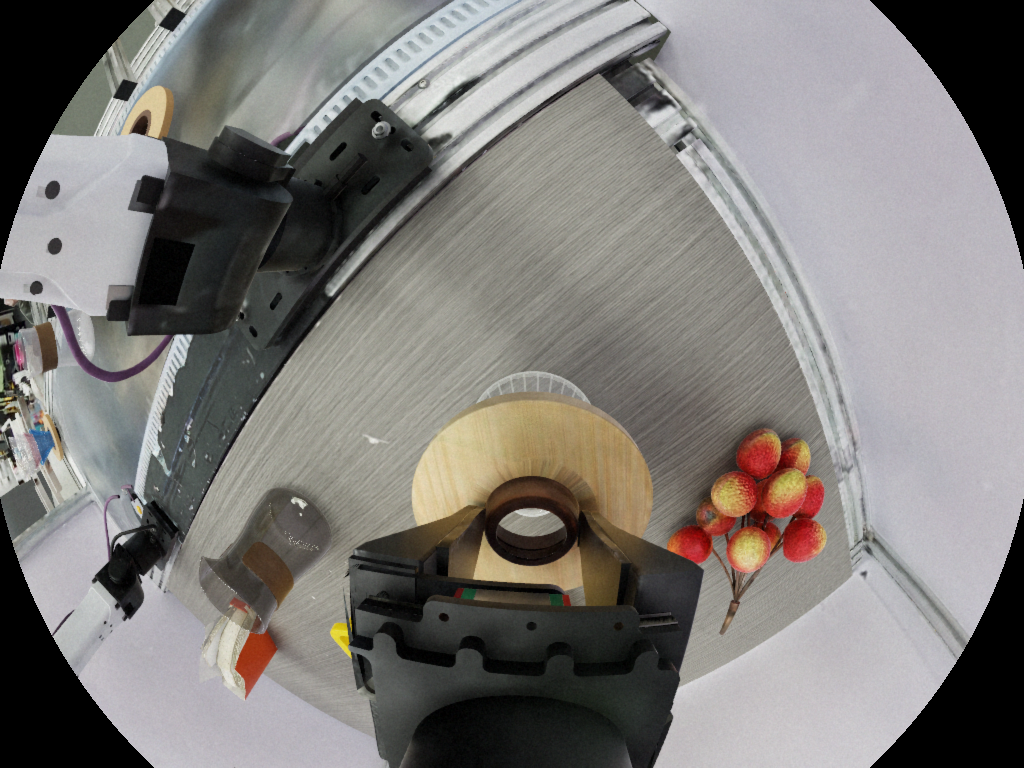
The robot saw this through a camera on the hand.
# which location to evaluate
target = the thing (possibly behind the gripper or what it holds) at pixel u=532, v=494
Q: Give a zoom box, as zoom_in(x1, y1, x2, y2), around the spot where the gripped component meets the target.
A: zoom_in(360, 260, 750, 650)
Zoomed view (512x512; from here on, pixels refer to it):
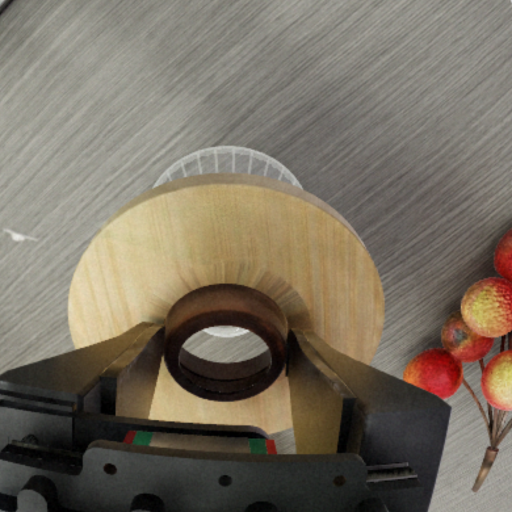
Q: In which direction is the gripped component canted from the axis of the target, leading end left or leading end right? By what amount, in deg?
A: Right, 1°
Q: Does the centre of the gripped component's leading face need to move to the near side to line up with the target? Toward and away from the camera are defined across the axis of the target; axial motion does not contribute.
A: No
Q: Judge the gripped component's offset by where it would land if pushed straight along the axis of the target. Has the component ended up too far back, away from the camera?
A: No
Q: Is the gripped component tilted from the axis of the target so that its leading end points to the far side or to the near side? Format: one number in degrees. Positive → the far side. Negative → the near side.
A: 1
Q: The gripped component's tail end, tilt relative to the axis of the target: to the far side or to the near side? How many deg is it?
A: Near side, 1°
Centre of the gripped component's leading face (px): (226, 317)
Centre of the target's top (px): (226, 307)
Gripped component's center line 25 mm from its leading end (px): (225, 358)
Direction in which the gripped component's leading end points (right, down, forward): [0.06, -0.29, 0.96]
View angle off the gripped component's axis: 35°
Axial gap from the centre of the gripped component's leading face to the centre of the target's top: 13.1 mm
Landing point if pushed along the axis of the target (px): (226, 299)
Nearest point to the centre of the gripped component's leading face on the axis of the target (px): (226, 325)
